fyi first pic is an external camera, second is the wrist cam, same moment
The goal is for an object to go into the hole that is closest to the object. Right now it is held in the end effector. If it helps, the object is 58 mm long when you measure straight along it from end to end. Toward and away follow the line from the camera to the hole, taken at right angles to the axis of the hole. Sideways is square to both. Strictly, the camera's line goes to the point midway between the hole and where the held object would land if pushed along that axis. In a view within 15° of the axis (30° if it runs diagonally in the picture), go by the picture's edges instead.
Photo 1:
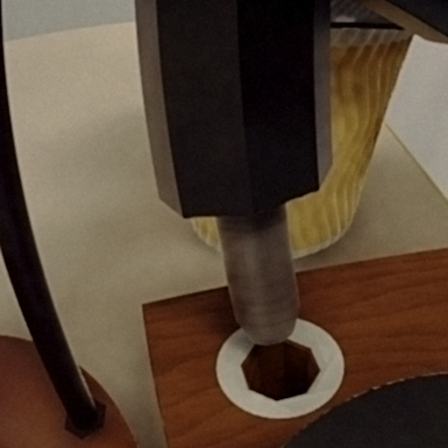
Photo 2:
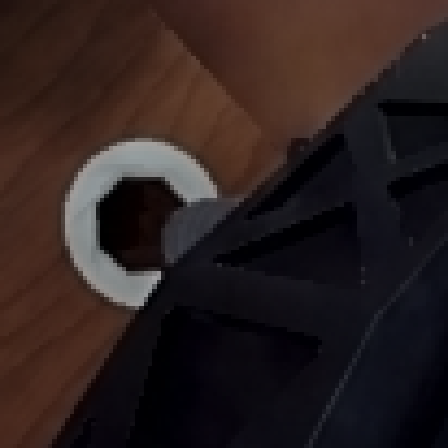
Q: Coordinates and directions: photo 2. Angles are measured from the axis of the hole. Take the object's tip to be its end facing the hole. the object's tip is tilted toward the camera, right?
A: yes
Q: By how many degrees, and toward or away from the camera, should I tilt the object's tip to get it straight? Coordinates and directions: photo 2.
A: 13 degrees, away from the camera.
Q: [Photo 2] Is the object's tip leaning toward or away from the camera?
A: It's leaning toward the camera.
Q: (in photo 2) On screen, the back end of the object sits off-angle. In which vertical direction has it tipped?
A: Down
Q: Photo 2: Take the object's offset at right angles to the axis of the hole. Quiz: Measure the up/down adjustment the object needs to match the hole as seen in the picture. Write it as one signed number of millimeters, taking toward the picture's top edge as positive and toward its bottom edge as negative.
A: +2.3 mm
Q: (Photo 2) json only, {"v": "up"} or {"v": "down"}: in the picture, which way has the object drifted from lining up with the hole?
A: {"v": "down"}
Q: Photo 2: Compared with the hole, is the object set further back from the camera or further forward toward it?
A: Further back
